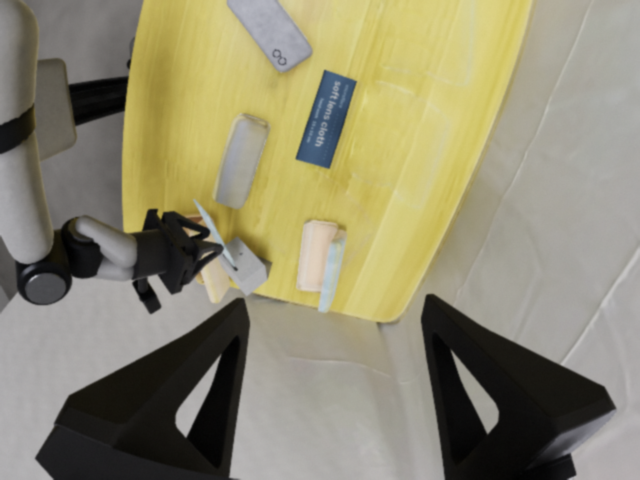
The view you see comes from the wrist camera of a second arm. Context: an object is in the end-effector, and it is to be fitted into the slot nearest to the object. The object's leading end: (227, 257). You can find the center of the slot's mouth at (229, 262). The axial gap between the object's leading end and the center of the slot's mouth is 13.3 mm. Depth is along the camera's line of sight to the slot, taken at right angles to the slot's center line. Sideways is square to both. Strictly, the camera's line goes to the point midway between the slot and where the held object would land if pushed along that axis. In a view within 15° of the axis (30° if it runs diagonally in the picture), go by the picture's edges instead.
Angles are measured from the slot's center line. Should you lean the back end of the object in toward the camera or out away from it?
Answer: away

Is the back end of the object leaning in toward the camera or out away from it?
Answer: toward

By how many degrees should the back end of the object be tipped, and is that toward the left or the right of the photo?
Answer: 5°, toward the right.

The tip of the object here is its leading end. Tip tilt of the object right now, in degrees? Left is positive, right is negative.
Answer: -5°
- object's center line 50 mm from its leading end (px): (220, 244)
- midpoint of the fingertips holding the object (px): (216, 240)
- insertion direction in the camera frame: [-0.08, 0.54, 0.84]
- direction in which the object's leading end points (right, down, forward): [-0.03, 0.47, 0.88]
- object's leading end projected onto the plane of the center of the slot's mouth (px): (229, 261)
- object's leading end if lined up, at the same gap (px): (228, 258)
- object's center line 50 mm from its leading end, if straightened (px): (222, 242)
